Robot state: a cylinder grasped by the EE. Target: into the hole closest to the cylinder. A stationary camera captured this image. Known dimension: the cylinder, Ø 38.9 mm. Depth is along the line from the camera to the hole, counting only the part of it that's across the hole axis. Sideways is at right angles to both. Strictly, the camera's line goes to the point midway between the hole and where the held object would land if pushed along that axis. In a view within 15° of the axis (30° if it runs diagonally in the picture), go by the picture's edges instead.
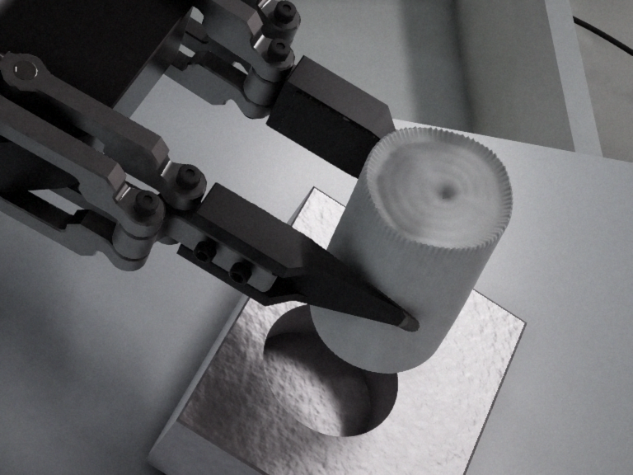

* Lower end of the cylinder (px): (376, 314)
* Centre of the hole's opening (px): (331, 368)
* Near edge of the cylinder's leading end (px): (335, 358)
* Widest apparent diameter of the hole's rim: 147 px
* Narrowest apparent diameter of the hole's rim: 119 px
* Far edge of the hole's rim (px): (372, 325)
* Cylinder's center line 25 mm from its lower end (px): (399, 267)
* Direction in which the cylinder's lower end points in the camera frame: [-0.21, 0.54, 0.82]
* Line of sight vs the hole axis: 34 degrees
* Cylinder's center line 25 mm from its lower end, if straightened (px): (415, 273)
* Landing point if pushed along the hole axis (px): (349, 343)
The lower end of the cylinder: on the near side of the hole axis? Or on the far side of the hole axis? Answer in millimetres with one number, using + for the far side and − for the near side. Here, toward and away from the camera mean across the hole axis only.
10
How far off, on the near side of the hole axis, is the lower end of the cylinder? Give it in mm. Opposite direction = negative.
-10
